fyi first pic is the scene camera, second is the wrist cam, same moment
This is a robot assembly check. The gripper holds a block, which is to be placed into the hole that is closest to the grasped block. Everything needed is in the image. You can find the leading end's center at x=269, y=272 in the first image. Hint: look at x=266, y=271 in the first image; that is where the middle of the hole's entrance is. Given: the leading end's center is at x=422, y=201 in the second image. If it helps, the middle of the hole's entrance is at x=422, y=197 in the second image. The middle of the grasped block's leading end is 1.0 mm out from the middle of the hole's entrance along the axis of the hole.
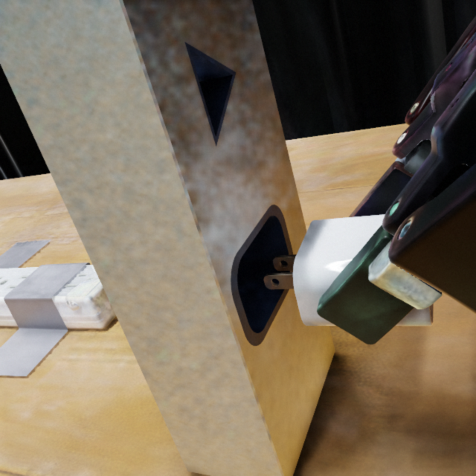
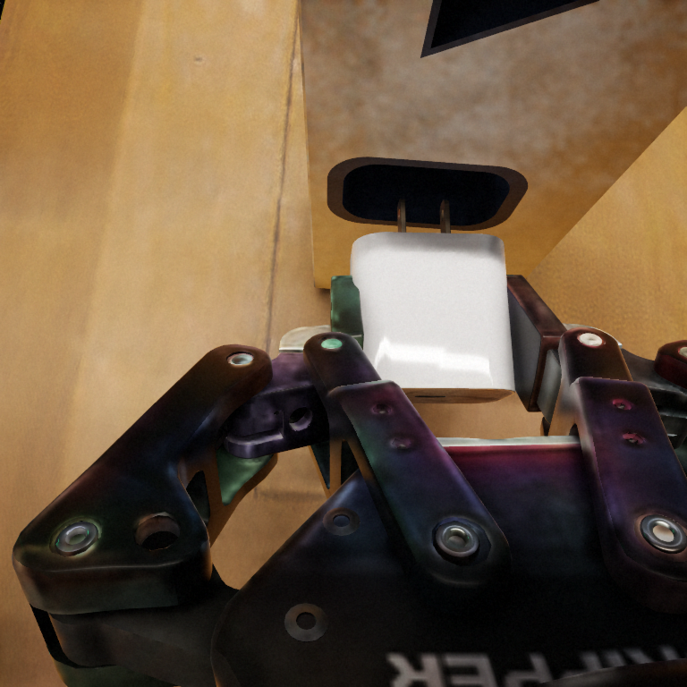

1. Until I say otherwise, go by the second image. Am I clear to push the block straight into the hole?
Not yet. Swing the block's back end 4° left, pivoting on its leading end. Then slide it straight in.
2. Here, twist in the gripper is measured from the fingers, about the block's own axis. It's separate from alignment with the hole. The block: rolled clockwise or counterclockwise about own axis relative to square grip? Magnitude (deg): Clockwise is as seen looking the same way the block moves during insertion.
Clockwise, 1°
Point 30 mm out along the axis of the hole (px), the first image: x=344, y=270
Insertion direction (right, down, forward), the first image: [-0.89, 0.04, 0.46]
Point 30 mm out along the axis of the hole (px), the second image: x=419, y=294
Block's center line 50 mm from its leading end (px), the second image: x=429, y=369
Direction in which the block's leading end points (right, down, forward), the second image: [0.00, -0.97, 0.24]
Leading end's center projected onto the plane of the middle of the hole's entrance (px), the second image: x=422, y=198
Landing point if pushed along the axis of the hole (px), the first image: x=266, y=272
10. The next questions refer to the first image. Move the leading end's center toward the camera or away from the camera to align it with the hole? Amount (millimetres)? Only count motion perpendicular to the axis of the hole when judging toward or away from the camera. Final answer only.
Toward, 0.3 mm
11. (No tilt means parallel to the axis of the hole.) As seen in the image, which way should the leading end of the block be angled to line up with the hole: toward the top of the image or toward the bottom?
top
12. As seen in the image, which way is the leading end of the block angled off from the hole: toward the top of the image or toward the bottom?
bottom
